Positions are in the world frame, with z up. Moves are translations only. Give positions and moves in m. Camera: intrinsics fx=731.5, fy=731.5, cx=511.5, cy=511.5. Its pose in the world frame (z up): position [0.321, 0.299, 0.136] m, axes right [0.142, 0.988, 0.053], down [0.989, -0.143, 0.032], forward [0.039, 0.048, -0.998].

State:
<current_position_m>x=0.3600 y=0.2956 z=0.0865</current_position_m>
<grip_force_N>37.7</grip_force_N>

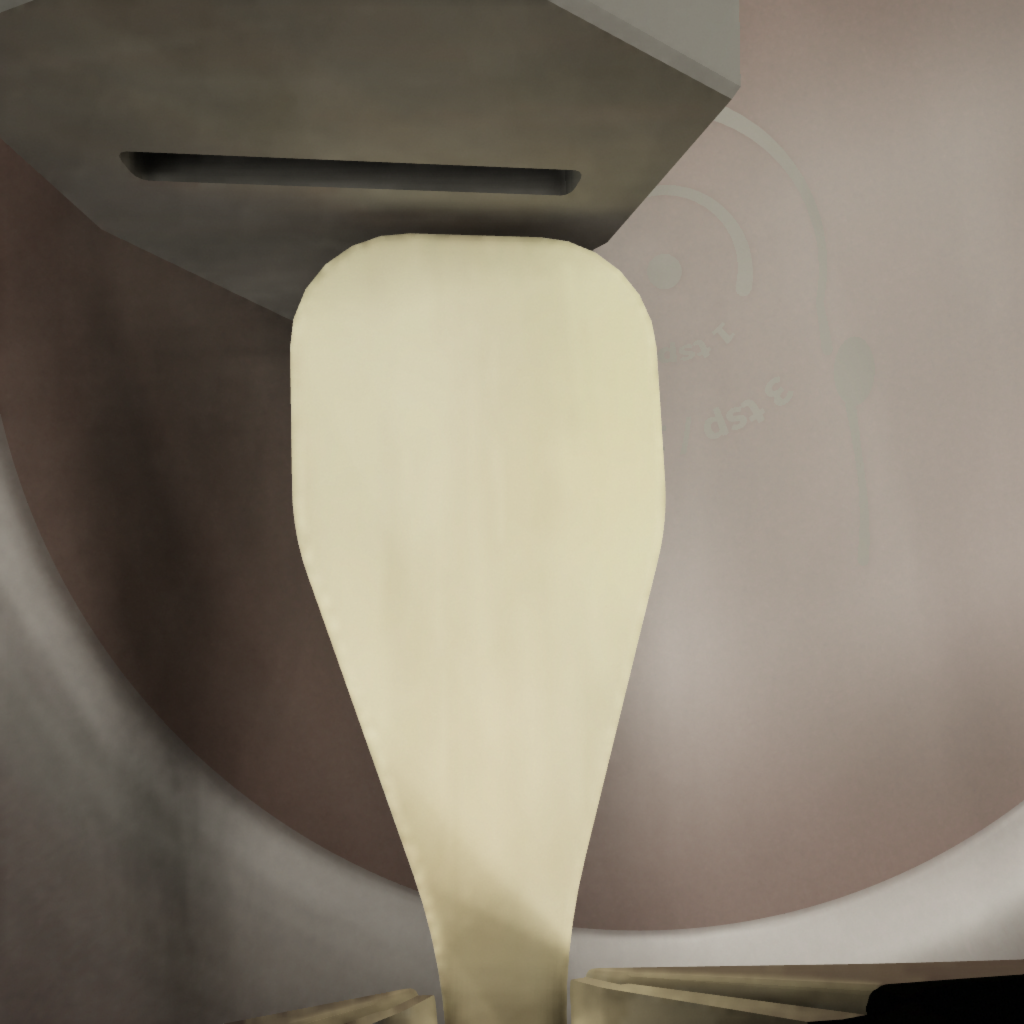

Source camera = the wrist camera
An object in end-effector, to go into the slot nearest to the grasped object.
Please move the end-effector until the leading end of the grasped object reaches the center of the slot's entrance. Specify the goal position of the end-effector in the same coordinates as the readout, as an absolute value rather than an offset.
x=0.3570 y=0.2882 z=0.0931
